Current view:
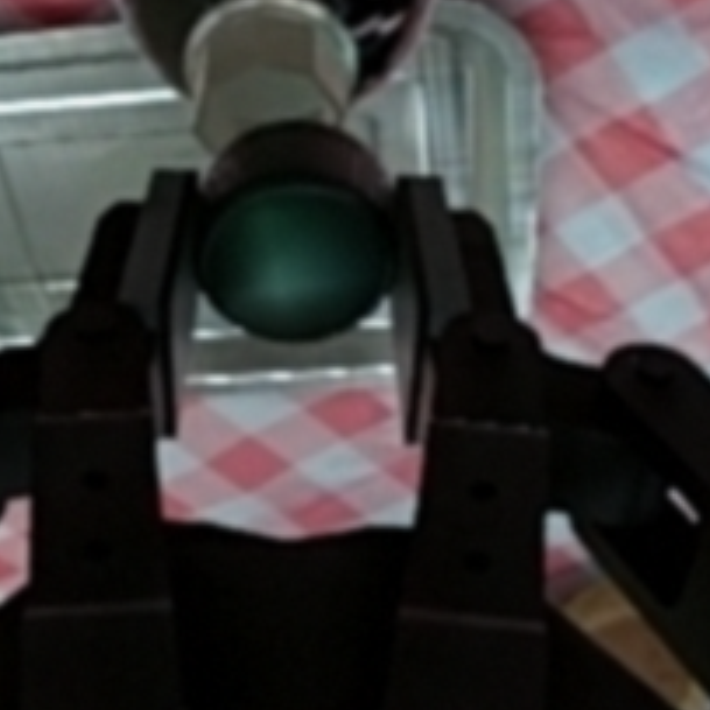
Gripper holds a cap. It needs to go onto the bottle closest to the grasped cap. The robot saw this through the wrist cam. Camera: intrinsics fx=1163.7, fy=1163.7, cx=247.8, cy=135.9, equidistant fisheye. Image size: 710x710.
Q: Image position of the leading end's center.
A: (297, 204)

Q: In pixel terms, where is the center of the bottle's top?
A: (268, 123)

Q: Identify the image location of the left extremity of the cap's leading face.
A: (200, 201)

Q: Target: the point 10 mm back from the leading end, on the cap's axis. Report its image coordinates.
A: (296, 239)

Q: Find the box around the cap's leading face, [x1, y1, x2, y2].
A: [201, 117, 393, 284]

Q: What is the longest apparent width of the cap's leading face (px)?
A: 193 px

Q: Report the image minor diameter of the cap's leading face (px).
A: 165 px

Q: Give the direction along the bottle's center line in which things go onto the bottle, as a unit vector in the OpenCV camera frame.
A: [0.04, -0.62, 0.78]

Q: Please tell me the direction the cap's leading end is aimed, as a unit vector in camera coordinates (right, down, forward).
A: [0.05, -0.46, 0.89]

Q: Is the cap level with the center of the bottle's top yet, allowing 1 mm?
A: no

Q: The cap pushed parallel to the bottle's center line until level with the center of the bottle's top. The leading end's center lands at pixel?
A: (297, 161)

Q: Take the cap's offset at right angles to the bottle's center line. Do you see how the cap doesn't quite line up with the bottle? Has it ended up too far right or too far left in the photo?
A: It's ended up too far right.

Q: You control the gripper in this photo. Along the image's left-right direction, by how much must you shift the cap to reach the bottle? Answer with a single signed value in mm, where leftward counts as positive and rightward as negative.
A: +4.7 mm

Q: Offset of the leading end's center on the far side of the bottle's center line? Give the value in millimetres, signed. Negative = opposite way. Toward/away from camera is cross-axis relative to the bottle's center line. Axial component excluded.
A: 7.5

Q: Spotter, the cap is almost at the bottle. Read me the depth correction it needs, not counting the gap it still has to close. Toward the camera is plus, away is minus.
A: +7.5 mm

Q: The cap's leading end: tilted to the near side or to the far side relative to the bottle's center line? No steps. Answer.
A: far side

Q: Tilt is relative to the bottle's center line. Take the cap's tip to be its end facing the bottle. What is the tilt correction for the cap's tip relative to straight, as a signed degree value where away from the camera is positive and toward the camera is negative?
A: -11°
